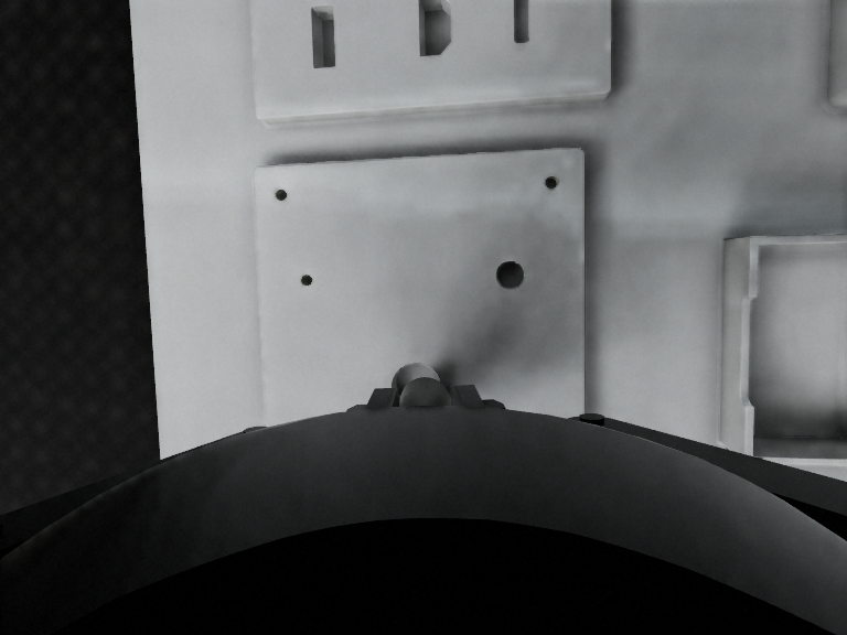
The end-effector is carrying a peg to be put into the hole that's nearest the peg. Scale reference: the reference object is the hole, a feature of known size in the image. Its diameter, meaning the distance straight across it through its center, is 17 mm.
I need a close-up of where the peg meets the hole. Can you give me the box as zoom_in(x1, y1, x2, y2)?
zoom_in(370, 320, 510, 460)
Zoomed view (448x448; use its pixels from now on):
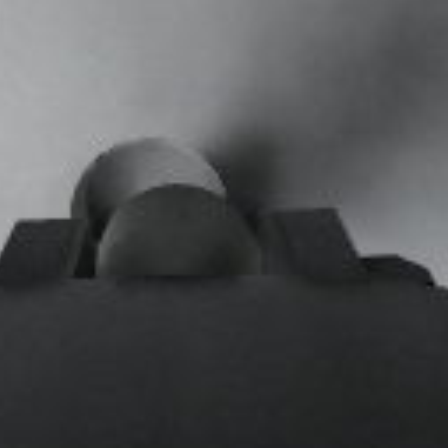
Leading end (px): (177, 258)
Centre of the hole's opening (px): (150, 219)
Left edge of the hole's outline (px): (70, 216)
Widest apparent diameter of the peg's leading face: 157 px
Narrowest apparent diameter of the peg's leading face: 150 px
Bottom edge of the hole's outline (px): (150, 299)
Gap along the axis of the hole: 6.0 mm
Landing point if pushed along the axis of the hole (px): (186, 244)
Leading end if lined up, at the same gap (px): (140, 231)
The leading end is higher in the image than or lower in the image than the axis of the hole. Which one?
Lower
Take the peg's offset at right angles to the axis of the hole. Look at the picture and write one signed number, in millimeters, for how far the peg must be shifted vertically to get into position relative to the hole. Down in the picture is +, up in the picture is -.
-2.6 mm
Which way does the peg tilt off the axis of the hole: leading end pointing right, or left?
Left
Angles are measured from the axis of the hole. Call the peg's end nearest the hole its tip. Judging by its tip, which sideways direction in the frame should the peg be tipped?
Right
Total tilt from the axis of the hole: 10°
